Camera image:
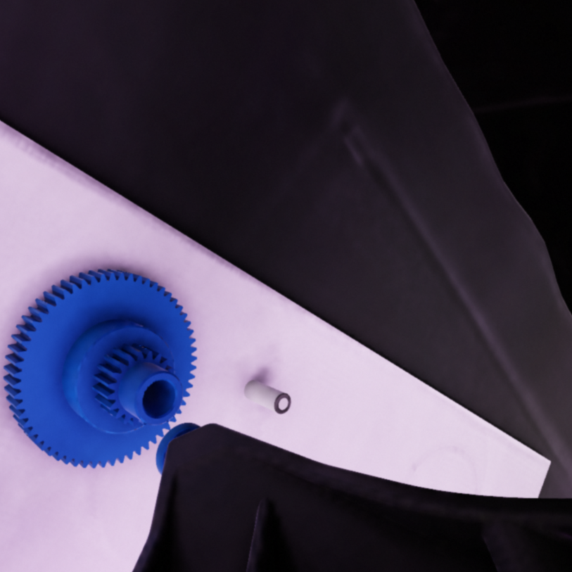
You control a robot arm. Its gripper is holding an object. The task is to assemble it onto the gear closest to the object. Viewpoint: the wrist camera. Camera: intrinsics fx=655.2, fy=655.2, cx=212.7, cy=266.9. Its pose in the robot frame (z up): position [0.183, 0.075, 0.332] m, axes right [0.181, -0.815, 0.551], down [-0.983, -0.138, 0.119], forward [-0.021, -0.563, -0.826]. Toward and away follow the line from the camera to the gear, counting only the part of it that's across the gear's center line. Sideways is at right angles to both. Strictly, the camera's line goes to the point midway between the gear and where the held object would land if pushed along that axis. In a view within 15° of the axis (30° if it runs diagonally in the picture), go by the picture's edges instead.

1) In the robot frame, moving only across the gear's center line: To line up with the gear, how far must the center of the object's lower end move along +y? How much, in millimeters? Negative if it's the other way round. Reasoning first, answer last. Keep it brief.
Move toward the bottom of the picture ≈ -8.2 mm, along [-0.90, 0.44, 0.00]
Move to the far side ≈ 2.5 mm, along [-0.44, -0.90, 0.00]
y: -8.2 × 0.44 + 2.5 × -0.9 = -5.9 mm
Answer: -5.9
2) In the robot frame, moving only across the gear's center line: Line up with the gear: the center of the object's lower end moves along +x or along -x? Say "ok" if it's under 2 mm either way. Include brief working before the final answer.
Move toward the bottom of the picture ≈ -8.2 mm, along [-0.90, 0.44, 0.00]
Move to the far side ≈ 2.5 mm, along [-0.44, -0.90, 0.00]
x: -8.2 × -0.9 + 2.5 × -0.44 = 6.3 mm
Answer: +x
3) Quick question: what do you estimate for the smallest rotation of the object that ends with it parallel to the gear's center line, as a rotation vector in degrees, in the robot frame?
[0, 1, 0]
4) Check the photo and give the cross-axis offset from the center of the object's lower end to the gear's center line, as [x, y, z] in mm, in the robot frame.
[6.2, -5.9, 0.0]
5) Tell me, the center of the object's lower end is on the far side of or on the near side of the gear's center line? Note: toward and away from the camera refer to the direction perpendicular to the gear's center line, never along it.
near side
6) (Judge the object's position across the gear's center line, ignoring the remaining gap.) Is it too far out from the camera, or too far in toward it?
Too far in toward the camera, 2.5 mm.
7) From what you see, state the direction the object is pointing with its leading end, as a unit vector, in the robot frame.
[0.02, 0.00, -1.00]
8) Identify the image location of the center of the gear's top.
(160, 398)
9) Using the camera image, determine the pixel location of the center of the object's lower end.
(181, 451)
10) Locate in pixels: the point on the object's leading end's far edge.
(201, 463)
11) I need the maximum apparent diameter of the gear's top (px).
57
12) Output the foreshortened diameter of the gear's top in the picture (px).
46
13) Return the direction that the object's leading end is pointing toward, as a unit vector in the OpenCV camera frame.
[-0.54, -0.14, 0.83]
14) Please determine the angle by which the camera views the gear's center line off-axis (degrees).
34
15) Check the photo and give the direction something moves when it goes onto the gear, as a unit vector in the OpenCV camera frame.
[-0.55, -0.12, 0.83]
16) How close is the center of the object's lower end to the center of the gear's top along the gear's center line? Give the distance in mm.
23.4 mm
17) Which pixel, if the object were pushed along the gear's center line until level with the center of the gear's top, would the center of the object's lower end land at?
(137, 420)
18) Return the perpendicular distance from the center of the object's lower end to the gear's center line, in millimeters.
8.6
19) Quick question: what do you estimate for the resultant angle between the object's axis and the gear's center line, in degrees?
1
